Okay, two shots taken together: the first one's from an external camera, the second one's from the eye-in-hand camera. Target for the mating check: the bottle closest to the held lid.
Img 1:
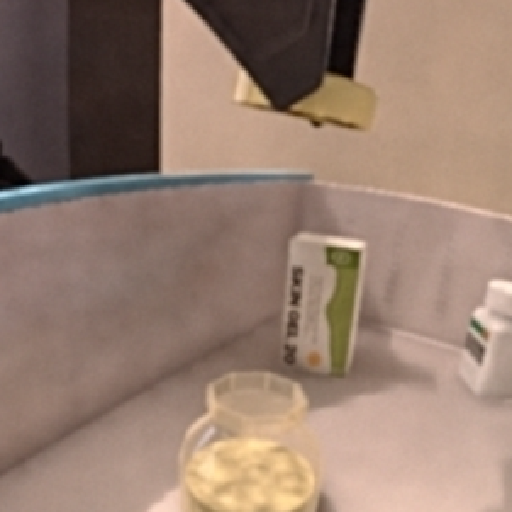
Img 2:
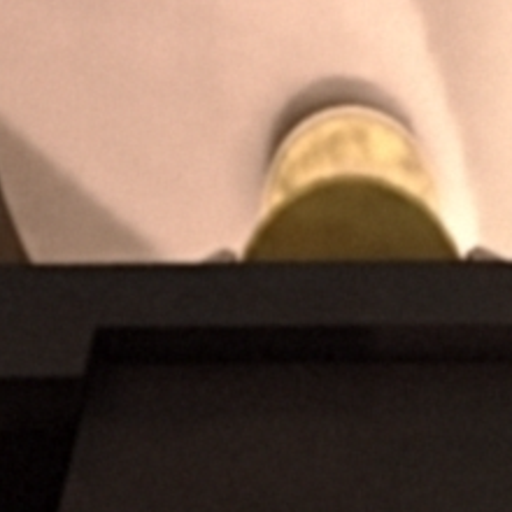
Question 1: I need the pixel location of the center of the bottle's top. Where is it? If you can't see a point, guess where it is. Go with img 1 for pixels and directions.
[257, 393]
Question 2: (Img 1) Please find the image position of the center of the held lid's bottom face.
[302, 115]
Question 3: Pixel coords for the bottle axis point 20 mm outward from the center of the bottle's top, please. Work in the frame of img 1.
[261, 331]
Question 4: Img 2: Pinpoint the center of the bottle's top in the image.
[354, 233]
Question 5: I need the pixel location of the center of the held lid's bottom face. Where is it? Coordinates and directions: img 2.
[350, 301]
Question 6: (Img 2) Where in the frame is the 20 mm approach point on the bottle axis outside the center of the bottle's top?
[357, 254]
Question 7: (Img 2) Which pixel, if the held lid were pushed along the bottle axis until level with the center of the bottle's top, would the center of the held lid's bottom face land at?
[343, 200]
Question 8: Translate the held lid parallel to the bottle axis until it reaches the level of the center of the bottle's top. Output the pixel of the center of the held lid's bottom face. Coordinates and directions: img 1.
[282, 394]
